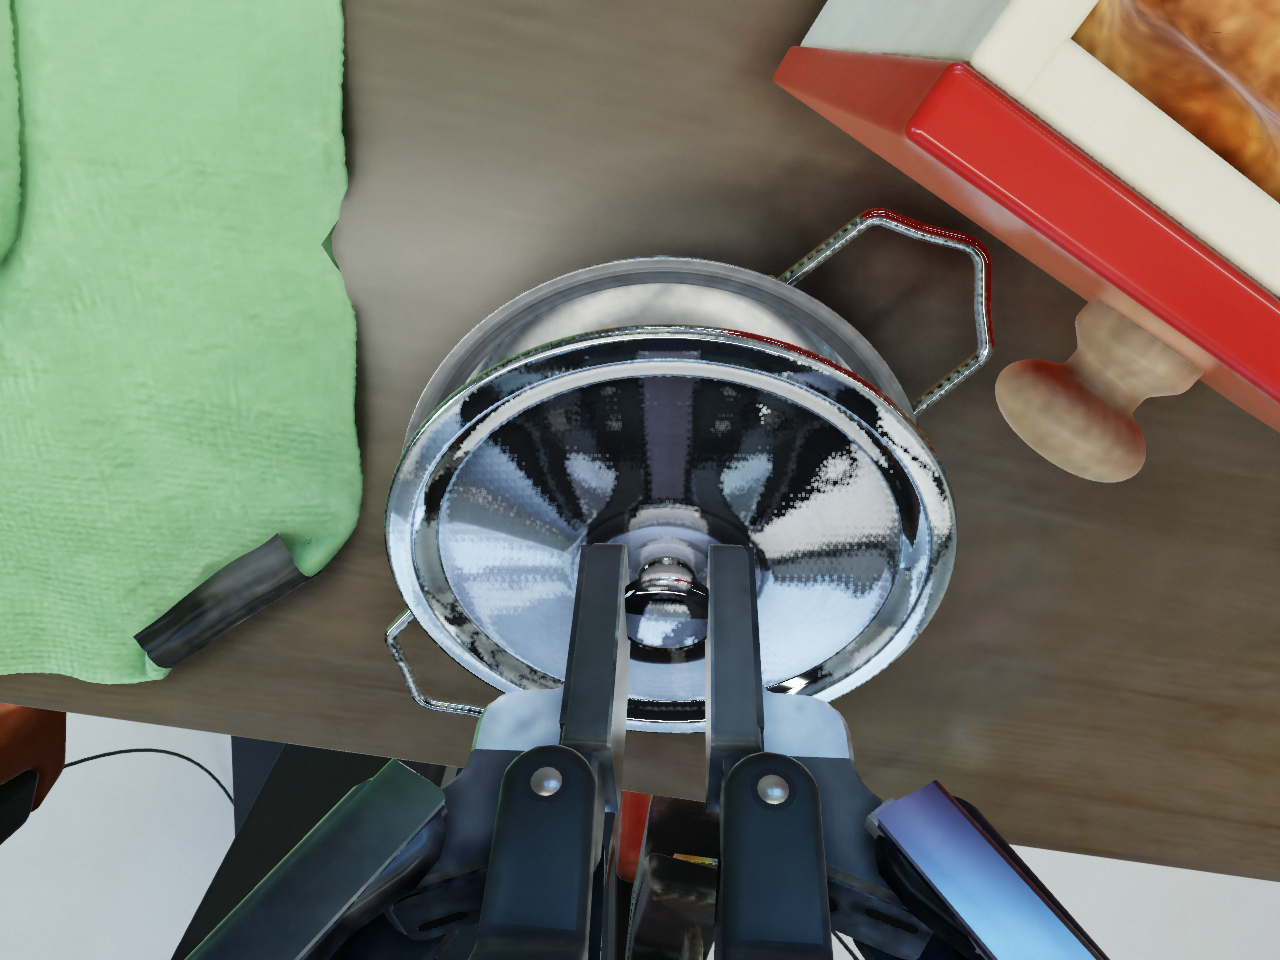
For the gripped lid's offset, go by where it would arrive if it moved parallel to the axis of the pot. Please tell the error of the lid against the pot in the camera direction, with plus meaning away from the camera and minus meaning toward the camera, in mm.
+2 mm
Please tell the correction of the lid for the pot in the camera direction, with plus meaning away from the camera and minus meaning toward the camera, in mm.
-2 mm
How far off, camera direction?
2 mm too far from the camera.
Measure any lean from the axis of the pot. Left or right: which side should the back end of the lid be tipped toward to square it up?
Right
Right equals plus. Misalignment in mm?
1 mm
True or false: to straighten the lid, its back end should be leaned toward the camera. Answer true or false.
true
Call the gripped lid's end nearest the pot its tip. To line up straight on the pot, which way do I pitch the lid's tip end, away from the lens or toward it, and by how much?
Away from the lens, 13°
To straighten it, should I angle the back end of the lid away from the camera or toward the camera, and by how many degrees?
Toward the camera, 13 degrees
